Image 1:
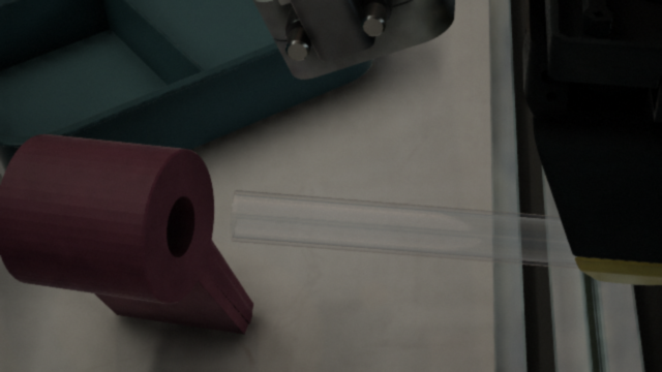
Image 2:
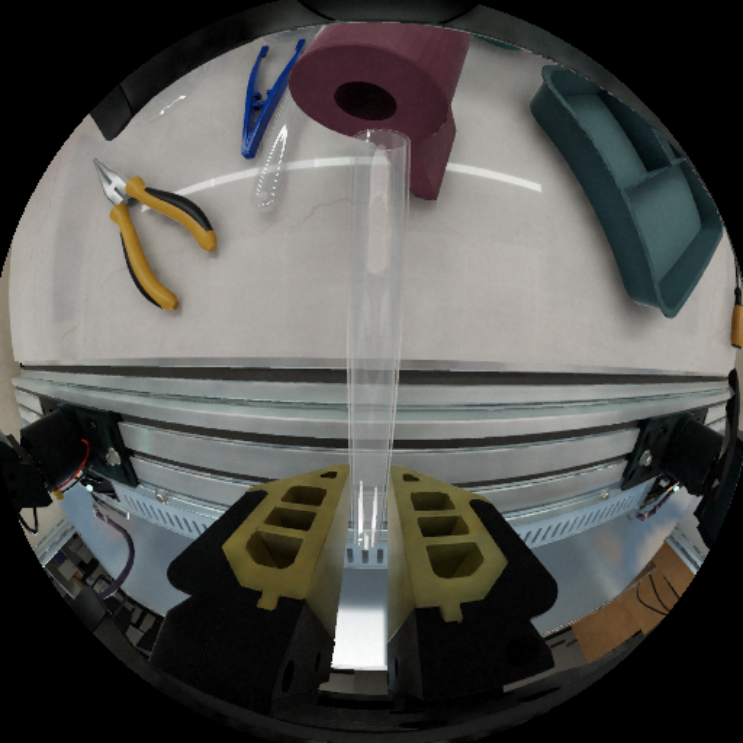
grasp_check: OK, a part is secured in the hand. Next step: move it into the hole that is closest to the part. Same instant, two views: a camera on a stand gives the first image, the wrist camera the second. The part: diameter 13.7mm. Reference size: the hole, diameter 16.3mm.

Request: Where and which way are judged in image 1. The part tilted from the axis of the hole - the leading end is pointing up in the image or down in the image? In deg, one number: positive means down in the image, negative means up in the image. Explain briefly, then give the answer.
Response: Leading end at [233, 215]
50 mm back along its center line: [422, 230]
If it were straight, that would be at [413, 237]
The difference has a component of 8.2 px up in the image
At about 3.87 px/mm, that's 8.2 / 3.87 = 2.1 mm
Its back end leans asin(2.1 / 50) = 2° that way, so its leading end points down in the image
So: +2

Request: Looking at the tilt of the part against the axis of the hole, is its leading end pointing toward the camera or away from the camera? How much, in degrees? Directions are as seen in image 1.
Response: 17° toward

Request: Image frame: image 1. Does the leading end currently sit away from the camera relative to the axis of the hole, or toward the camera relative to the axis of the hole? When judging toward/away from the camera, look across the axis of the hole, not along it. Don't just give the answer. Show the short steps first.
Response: Image 1: leading end at [233, 215], hole at [181, 226]
Image 2: leading end at [380, 140], hole at [364, 102]
Let g be the gap along the axis, d the offset away from image 1's camera, and s the offset downward in image 1
s ≈ -4.6 mm
In image 1 it looks 13.4 mm out along the axis: 0.9 g + 0.44 d = 13.4
In image 2 it looks 7.3 mm across the axis (right is positive): 0.92 d - 0.4 s = 7.3
Solving: g = 12.0 mm, d = 5.9 mm
So: away

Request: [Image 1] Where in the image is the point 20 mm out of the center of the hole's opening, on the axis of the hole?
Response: [250, 235]

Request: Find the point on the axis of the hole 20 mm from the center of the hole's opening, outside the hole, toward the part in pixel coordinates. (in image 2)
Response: [339, 158]

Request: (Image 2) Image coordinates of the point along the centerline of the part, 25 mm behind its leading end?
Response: [377, 236]

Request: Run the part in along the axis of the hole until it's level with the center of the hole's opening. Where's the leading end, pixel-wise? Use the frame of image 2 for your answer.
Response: [394, 108]

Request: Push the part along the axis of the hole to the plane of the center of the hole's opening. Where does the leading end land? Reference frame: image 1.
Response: [192, 210]
